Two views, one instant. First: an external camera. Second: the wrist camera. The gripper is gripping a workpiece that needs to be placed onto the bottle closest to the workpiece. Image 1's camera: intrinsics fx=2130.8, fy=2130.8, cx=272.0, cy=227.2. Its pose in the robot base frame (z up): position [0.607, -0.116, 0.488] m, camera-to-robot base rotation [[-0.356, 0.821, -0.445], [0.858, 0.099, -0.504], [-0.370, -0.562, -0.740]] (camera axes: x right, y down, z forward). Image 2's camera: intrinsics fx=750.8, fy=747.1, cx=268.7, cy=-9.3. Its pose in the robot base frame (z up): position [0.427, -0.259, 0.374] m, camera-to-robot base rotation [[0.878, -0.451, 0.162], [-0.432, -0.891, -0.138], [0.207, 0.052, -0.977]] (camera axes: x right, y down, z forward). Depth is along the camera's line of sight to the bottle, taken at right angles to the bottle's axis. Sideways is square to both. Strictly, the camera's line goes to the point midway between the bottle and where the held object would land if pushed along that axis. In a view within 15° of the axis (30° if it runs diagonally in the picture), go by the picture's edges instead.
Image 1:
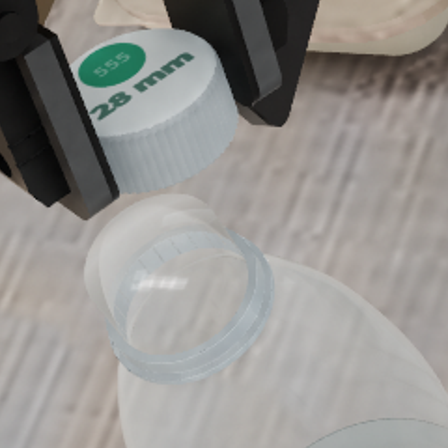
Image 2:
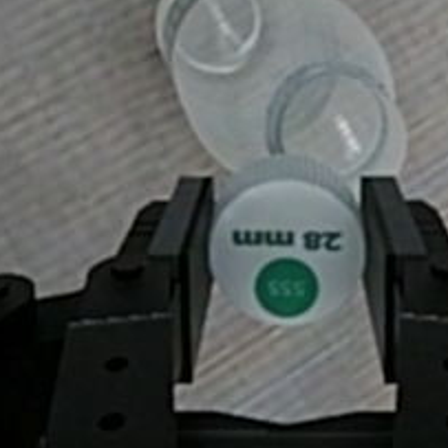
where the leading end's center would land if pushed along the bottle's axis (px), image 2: [280, 214]
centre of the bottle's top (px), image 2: [351, 144]
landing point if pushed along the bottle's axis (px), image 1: [167, 155]
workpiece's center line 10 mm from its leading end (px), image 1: [138, 93]
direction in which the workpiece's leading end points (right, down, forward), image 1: [0.24, 0.73, 0.64]
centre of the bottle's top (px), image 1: [151, 254]
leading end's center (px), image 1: [154, 136]

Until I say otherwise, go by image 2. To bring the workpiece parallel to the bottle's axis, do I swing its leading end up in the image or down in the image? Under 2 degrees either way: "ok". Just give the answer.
down

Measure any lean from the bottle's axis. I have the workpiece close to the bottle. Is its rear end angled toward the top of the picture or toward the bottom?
Bottom
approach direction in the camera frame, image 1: [0.37, 0.56, 0.74]

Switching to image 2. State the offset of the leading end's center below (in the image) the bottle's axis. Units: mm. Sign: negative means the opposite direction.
14.6
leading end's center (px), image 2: [286, 224]

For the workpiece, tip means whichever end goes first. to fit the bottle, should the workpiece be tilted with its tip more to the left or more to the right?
left

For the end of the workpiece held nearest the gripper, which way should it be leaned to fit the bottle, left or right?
right
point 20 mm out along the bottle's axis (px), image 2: [383, 170]
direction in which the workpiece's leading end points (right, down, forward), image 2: [0.02, -0.11, 0.99]
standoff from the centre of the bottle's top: 5.7 mm
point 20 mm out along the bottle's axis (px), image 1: [102, 188]
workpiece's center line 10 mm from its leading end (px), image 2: [287, 245]

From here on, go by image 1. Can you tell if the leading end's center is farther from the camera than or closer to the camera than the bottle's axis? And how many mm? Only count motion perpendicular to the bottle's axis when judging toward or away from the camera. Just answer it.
farther, 17.6 mm
